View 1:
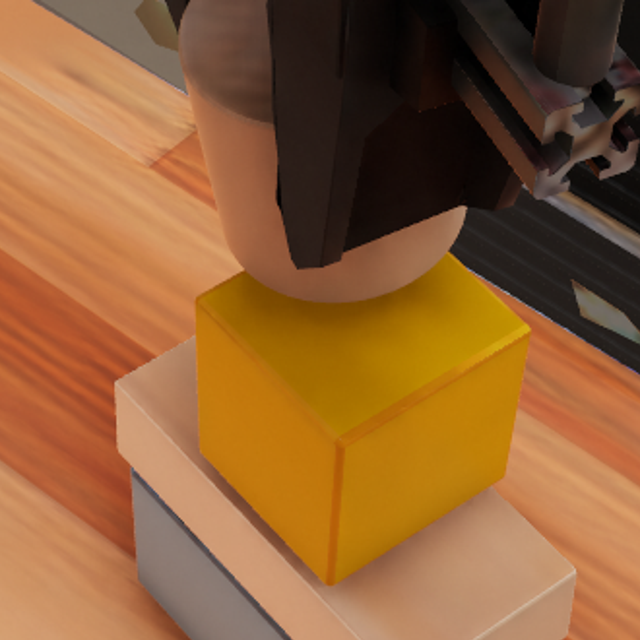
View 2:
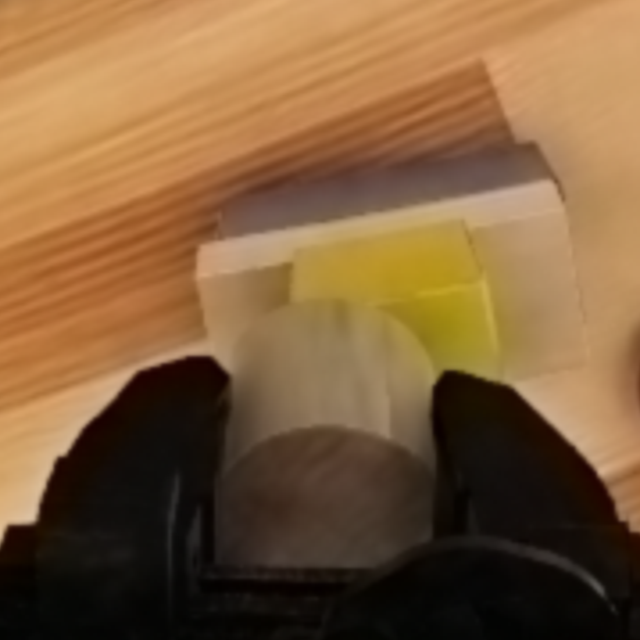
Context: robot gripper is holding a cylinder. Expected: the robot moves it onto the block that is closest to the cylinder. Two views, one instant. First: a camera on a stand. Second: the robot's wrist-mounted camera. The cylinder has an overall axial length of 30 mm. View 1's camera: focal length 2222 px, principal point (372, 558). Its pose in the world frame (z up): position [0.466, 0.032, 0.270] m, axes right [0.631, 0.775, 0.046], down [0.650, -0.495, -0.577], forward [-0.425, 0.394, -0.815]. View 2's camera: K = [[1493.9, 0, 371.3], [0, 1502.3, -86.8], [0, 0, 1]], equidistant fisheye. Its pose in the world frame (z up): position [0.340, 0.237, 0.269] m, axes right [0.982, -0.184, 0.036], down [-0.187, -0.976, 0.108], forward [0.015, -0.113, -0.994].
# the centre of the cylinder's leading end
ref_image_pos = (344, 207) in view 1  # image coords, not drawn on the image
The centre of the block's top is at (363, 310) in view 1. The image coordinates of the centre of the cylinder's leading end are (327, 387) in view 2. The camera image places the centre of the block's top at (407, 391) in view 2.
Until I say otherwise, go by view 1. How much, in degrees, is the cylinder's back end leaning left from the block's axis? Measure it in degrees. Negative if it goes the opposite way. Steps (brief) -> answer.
Leading end at (344, 207)
10 mm back along its center line: (334, 150)
If it were straight, that would be at (347, 145)
The difference has a component of 12.8 px left
At about 8.75 px/mm, that's 12.8 / 8.75 = 1.5 mm
Its back end leans asin(1.5 / 10) = 9° that way, so its leading end points right
=> 9
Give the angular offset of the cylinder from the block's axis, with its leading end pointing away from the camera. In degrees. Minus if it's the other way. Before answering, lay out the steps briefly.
Leading end at (344, 207)
10 mm back along its center line: (334, 150)
If it were straight, that would be at (347, 145)
The difference has a component of 4.8 px toward the camera
At about 6.2 px/mm, that's 4.8 / 6.2 = 0.8 mm
Its back end leans asin(0.8 / 10) = 5° that way, so its leading end points away from the camera
=> 5
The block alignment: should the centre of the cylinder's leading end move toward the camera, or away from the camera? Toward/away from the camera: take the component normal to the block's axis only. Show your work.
View 1: leading end at (344, 207), block at (363, 310)
View 2: leading end at (327, 387), block at (407, 391)
Let g be the gap along the axis, d the offset away from view 1's camera, and s the offset to the right in view 1
s ≈ -2.9 mm
In view 1 it looks 12.0 mm out along the axis: 0.67 g + 0.75 d + 0.01 s = 12.0
In view 2 it looks -2.1 mm out along the axis: 0.42 g - 0.56 d - 0.71 s = -2.1
Solving: g = 5.2 mm, d = 11.4 mm
=> Toward
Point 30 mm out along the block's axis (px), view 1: (375, 122)
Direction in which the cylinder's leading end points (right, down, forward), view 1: [0.10, 0.51, 0.85]
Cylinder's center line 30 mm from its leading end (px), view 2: (328, 523)
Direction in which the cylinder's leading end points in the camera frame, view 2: [-0.03, -0.27, 0.96]
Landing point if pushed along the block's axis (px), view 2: (327, 371)
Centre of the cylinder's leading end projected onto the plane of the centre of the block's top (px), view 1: (342, 238)
